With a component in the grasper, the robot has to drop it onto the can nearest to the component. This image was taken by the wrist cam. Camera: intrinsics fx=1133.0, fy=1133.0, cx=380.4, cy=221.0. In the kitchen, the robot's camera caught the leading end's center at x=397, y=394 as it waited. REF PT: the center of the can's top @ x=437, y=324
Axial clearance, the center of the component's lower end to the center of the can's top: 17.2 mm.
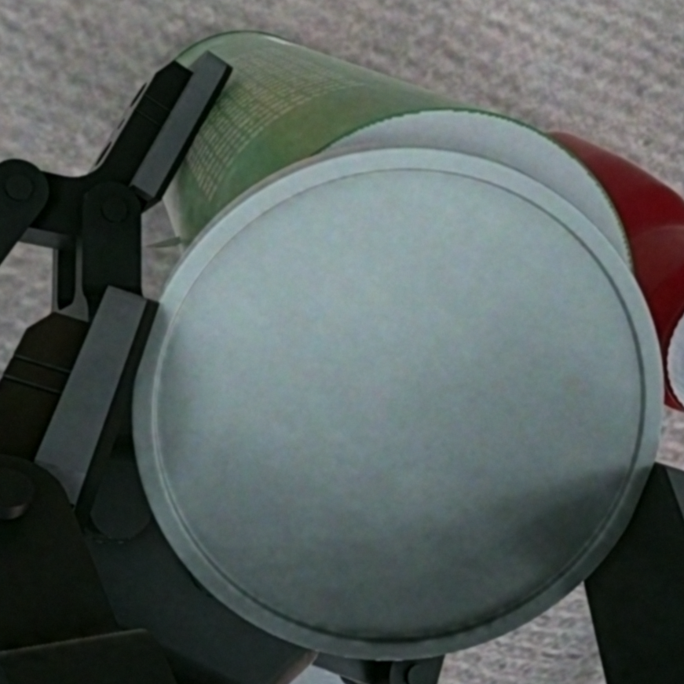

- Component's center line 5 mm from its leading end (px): x=401, y=406
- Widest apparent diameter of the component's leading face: 510 px
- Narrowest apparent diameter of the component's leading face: 483 px
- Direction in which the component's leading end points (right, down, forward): [-0.10, -0.17, 0.98]
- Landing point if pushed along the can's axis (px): x=365, y=352
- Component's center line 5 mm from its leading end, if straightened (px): x=407, y=408
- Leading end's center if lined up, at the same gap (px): x=476, y=363

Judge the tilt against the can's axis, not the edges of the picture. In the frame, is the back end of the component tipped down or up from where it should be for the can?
up

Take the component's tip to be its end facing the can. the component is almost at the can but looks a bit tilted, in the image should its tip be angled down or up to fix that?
its tip should be angled up.

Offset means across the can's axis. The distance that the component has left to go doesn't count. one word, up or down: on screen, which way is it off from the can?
down

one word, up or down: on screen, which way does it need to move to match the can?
up

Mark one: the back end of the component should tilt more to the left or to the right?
right
